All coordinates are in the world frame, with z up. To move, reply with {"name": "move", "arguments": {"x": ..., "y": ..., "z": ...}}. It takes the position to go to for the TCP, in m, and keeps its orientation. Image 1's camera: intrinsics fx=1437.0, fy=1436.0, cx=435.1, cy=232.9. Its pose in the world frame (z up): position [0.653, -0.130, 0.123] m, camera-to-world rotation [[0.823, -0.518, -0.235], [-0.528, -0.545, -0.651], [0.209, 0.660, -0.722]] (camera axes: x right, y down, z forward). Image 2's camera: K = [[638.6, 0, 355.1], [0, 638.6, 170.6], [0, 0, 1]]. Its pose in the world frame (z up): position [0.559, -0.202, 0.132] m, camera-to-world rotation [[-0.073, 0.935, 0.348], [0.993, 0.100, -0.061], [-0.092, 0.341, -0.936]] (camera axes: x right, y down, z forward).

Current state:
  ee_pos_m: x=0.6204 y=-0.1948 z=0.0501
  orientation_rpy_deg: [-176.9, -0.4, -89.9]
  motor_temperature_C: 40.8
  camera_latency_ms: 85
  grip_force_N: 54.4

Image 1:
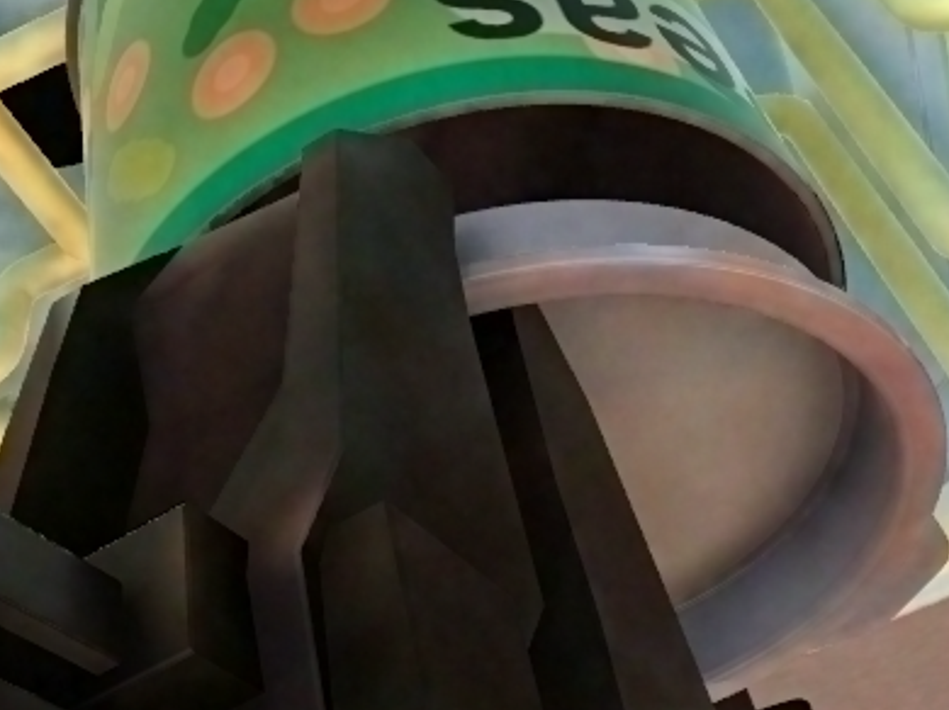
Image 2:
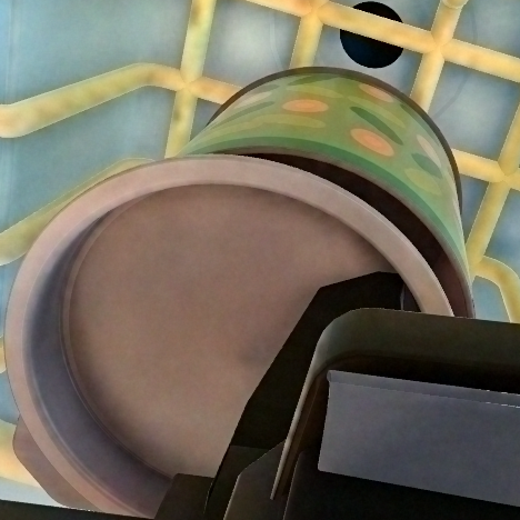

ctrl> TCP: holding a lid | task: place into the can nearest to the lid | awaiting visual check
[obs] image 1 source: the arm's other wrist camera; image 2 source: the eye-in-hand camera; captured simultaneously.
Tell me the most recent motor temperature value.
40.8 C
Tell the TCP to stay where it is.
{"name": "move", "arguments": {"x": 0.6204, "y": -0.1948, "z": 0.0501}}
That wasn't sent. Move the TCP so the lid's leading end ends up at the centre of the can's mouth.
{"name": "move", "arguments": {"x": 0.6207, "y": -0.1905, "z": 0.0463}}
